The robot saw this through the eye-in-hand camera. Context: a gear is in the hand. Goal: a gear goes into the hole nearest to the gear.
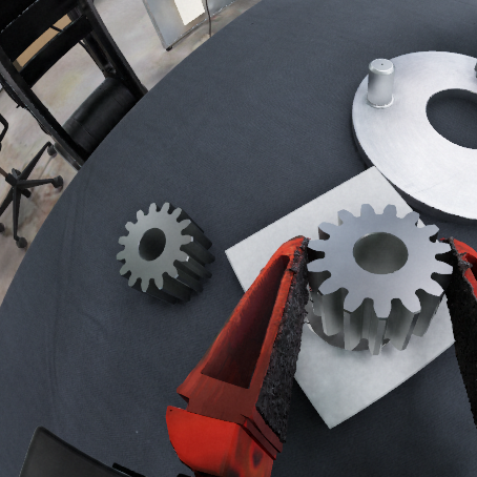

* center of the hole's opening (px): [357, 290]
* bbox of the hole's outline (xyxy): [297, 235, 418, 351]
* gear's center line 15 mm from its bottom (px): [378, 273]
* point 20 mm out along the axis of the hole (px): [359, 276]

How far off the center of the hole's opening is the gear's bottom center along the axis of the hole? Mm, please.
Can't tell exactly when looking along the axis: about 5 to 17 mm. A look from the side would settle it.
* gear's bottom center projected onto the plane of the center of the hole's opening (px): [373, 302]

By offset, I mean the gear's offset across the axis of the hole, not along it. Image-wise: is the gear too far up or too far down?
Too far down

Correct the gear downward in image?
No

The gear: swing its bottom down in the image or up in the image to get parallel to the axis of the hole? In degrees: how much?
up, 20 deg

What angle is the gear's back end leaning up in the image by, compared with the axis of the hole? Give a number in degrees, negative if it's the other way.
20

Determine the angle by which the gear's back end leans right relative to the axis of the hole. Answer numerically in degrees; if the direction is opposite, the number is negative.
1
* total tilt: 20 deg
